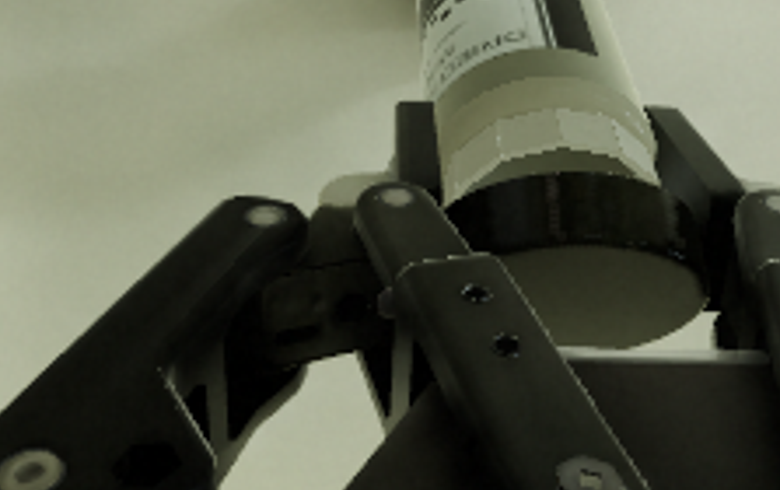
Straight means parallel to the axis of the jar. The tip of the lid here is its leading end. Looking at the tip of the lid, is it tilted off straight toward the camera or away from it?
Toward

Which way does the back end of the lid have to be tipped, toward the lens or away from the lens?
Toward the lens

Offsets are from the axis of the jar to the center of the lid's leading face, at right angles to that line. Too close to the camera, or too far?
Too close.

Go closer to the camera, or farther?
Farther.

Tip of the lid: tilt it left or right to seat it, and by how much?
Left by 5°
